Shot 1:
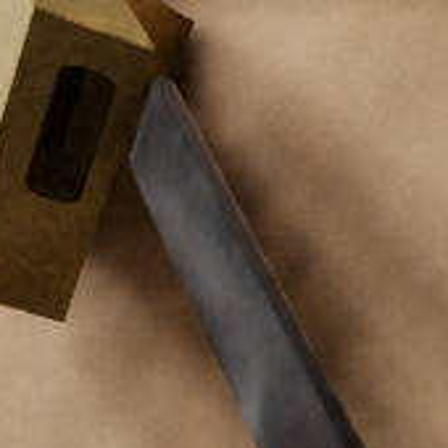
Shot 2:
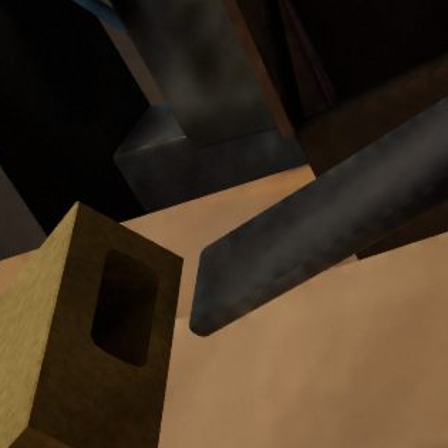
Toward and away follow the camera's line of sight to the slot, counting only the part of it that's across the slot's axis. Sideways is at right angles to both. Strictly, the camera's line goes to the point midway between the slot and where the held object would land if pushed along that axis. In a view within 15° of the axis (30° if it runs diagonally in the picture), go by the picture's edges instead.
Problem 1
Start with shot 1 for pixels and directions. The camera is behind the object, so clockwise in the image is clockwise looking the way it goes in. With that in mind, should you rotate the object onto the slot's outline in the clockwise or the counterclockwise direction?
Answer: Rotate it in the clockwise direction.
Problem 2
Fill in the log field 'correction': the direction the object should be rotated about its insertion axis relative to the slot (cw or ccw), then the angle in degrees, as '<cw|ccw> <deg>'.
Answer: cw 4
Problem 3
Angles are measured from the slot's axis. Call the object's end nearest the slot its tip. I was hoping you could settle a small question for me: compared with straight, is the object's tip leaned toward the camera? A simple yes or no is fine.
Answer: Yes
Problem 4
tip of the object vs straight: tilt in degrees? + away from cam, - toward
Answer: -13°
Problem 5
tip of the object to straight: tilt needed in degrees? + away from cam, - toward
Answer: +13°
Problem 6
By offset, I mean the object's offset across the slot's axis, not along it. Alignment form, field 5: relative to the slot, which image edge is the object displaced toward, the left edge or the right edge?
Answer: Right edge
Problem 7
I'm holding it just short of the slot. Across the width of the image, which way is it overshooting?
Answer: To the right.
